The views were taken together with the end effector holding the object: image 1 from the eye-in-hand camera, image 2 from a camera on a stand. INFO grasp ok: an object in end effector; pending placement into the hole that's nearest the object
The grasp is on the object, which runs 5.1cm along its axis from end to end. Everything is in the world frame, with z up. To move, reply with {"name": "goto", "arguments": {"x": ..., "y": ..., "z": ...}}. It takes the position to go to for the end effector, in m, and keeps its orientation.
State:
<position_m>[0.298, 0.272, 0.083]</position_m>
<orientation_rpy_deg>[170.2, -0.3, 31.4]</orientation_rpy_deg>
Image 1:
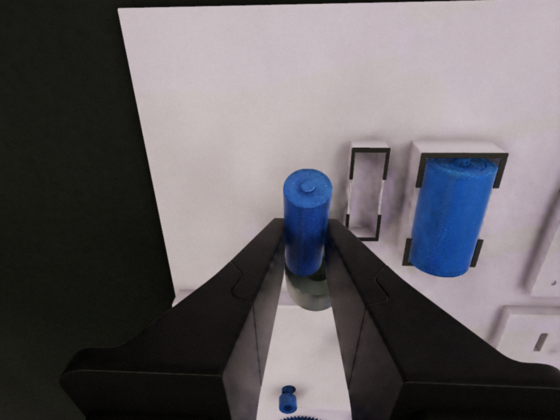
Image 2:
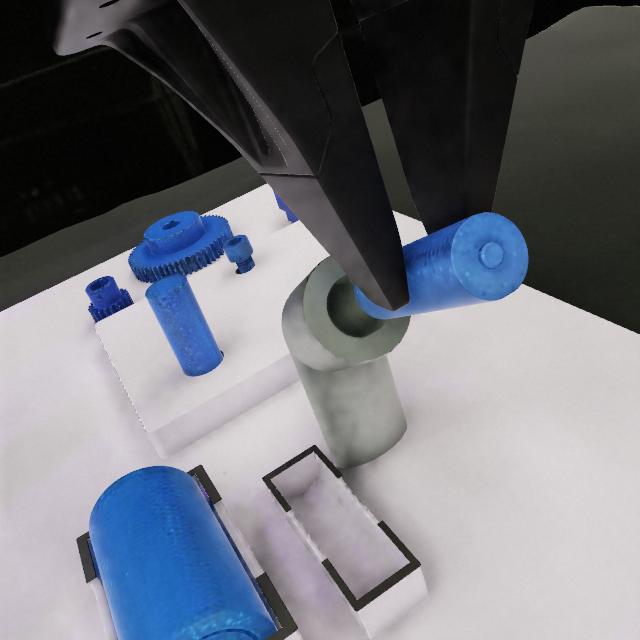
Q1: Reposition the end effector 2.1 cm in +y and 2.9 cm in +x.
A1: {"name": "goto", "arguments": {"x": 0.327, "y": 0.293, "z": 0.083}}
